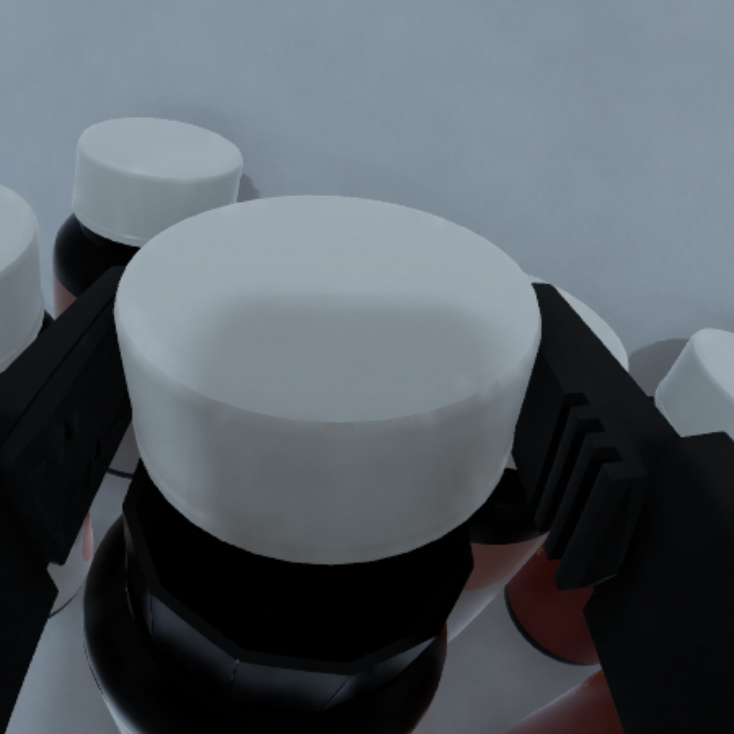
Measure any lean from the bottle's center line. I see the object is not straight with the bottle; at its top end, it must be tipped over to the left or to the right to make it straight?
It must be tipped to the right.

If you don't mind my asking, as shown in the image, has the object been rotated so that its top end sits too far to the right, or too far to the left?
Its top end sits 11° too far to the left.

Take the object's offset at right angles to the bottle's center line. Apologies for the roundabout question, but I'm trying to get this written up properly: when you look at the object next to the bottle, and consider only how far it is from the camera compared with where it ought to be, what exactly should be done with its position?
Move it closer to the camera

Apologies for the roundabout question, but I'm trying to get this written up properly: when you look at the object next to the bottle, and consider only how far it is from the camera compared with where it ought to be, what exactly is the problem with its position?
It's too far from the camera

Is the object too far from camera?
Yes
